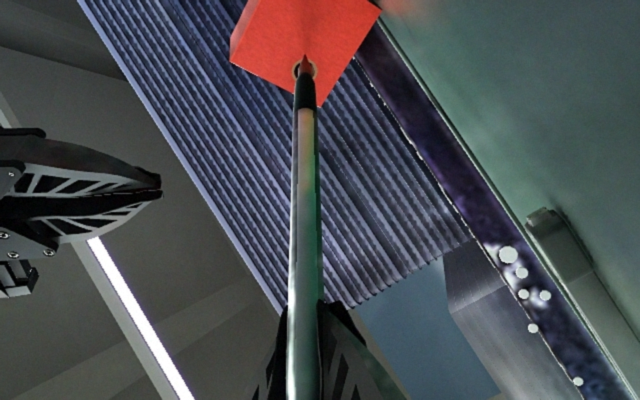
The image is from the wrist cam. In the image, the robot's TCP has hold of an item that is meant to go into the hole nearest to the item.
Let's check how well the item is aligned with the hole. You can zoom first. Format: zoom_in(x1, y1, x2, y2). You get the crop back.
zoom_in(260, 0, 360, 100)
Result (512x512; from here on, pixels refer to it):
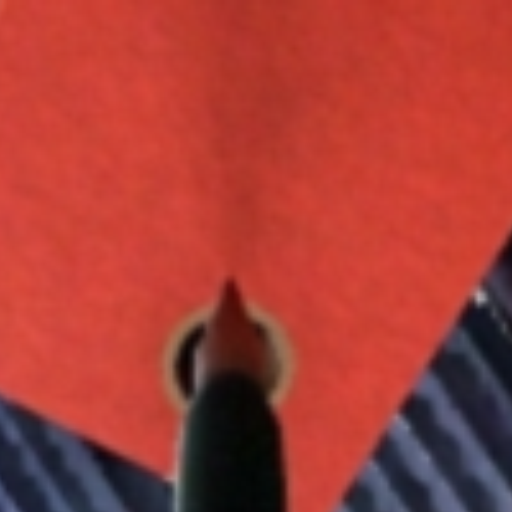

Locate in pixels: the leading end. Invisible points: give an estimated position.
(230, 281)

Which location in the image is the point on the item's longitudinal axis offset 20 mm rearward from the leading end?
(231, 387)

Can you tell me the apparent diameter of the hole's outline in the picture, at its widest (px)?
107

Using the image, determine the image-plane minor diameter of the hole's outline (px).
102

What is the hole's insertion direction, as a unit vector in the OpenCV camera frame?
[-0.15, -0.61, 0.78]

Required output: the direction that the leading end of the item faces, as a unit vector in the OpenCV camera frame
[-0.03, -0.73, 0.68]

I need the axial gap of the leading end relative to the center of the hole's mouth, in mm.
1

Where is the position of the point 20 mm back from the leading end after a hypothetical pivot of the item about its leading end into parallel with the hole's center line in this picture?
(256, 356)

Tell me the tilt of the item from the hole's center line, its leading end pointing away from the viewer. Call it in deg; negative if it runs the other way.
-7

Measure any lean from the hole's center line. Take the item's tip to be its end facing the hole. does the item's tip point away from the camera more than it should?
no

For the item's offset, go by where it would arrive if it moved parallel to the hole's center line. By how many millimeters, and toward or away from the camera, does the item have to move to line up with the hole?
9 mm away from the camera.

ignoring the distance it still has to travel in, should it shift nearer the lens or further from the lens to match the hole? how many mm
further from the lens, 9 mm

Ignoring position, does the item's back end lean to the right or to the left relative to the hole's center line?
left

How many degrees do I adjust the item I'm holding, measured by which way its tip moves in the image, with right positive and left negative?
-9°

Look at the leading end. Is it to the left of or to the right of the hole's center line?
right

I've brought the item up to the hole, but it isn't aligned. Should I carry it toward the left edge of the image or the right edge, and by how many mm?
The left edge, 3 mm
